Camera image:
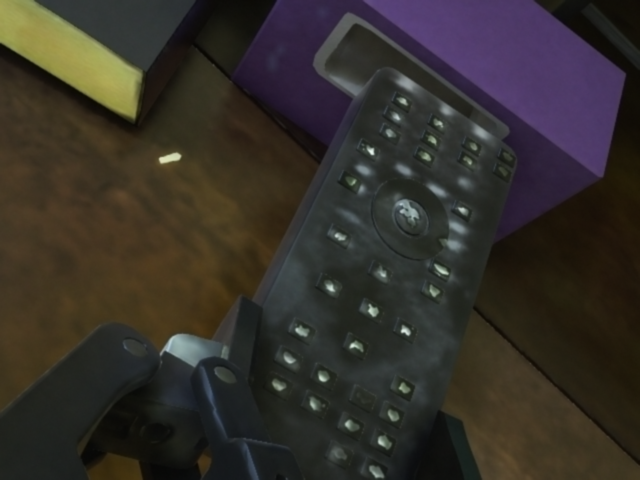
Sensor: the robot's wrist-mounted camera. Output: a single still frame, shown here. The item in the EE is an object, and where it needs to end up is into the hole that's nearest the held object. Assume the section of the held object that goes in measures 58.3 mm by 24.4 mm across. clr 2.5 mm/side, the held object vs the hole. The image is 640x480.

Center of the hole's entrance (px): (407, 97)
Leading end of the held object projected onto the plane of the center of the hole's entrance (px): (444, 104)
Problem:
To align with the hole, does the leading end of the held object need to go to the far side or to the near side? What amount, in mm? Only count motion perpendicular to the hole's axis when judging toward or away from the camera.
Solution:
3.8 mm to the far side
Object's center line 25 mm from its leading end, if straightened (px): (415, 173)
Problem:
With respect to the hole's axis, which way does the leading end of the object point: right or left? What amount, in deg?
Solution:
1 degree left
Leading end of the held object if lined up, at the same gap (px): (399, 115)
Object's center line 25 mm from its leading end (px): (415, 175)
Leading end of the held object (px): (436, 123)
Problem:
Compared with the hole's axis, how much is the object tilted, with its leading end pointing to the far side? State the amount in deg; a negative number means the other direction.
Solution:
-3
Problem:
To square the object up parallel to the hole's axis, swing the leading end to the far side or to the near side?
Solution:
Far side
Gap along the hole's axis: 10.3 mm
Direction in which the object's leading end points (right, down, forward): [0.36, -0.77, 0.52]
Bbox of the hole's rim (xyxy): [318, 19, 500, 165]
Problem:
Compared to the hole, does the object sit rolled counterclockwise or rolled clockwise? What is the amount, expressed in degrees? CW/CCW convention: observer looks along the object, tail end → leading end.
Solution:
1 degree counterclockwise
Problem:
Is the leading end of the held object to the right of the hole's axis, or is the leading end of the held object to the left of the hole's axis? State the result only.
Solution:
Right
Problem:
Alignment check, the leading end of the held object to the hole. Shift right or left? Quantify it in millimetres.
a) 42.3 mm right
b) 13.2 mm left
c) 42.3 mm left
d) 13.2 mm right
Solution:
b
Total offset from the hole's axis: 13.7 mm
